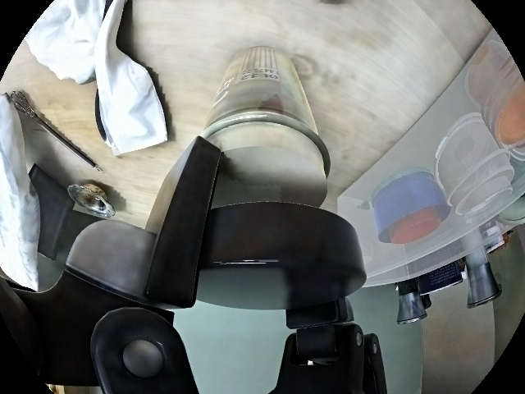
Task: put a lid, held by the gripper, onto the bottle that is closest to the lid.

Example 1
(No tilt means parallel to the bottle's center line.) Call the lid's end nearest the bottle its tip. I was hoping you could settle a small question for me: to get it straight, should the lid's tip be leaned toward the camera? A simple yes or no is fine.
Yes
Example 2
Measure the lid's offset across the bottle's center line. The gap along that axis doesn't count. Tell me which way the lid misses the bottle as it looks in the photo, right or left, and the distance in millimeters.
Right, 2.7 millimeters
